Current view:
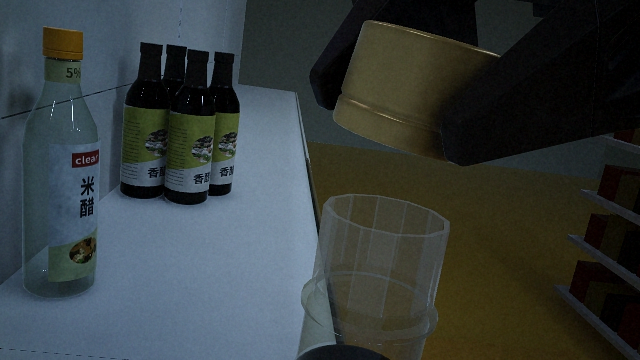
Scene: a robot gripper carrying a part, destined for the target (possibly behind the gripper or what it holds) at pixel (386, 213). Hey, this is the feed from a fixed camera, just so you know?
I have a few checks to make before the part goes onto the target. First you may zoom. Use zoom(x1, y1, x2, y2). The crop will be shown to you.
zoom(250, 0, 570, 320)
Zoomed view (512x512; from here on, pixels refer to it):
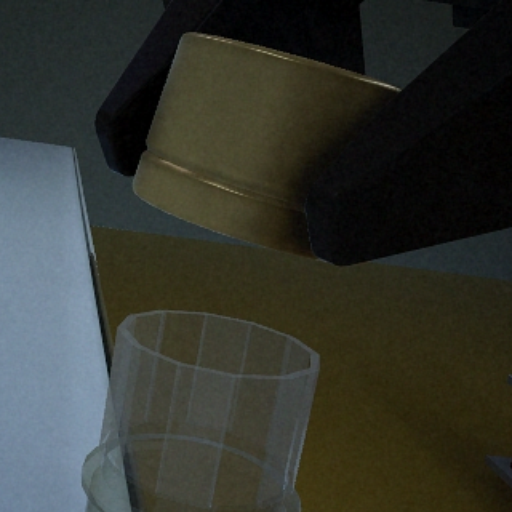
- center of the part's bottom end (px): (249, 224)
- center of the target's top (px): (218, 341)
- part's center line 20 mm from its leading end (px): (292, 93)
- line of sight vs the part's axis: 82°
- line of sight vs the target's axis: 73°
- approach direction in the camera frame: [-0.14, 0.96, 0.25]
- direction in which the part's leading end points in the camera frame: [-0.27, 0.93, 0.25]
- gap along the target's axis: 19.3 mm
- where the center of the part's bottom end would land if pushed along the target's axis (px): (227, 344)

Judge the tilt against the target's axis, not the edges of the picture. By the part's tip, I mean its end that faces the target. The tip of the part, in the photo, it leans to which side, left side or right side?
left

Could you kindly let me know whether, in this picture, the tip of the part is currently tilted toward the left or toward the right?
The tip is tilted toward the left.

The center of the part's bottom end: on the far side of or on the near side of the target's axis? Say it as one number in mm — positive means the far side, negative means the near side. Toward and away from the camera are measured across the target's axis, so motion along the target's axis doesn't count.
-0.9

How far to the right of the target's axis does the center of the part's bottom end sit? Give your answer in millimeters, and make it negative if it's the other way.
1.3

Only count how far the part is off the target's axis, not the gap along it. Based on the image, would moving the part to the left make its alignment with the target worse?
No
